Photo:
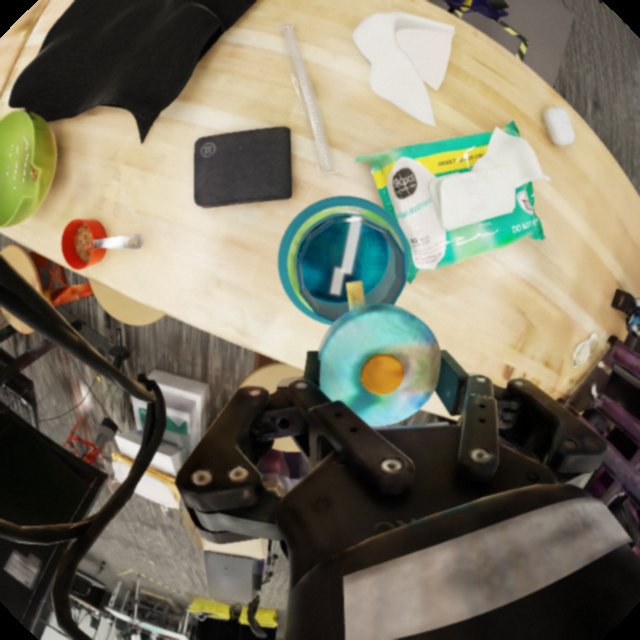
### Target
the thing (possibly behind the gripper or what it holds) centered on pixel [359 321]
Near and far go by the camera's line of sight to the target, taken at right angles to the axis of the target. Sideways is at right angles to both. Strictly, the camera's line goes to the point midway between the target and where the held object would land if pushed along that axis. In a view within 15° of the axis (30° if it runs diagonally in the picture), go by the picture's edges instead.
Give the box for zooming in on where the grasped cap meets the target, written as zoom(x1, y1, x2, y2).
zoom(260, 240, 480, 460)
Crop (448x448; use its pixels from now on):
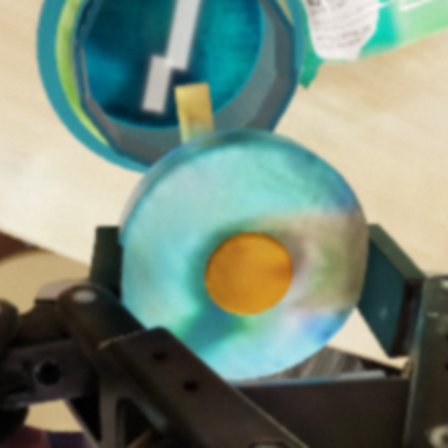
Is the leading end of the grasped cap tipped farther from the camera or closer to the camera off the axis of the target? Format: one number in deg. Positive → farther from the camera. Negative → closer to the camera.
7.4
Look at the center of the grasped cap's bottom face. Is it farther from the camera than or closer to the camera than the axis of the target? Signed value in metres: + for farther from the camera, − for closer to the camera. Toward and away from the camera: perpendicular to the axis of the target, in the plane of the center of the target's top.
0.025
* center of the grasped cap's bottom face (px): (237, 249)
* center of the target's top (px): (203, 165)
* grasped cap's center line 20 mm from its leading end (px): (251, 276)
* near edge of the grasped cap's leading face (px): (189, 138)
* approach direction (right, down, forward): [-0.02, -0.34, 0.94]
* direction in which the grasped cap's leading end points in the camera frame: [0.01, -0.21, 0.98]
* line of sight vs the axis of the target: 21.8°
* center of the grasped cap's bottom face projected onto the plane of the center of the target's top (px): (233, 238)
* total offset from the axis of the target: 0.025 m
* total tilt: 7.6°
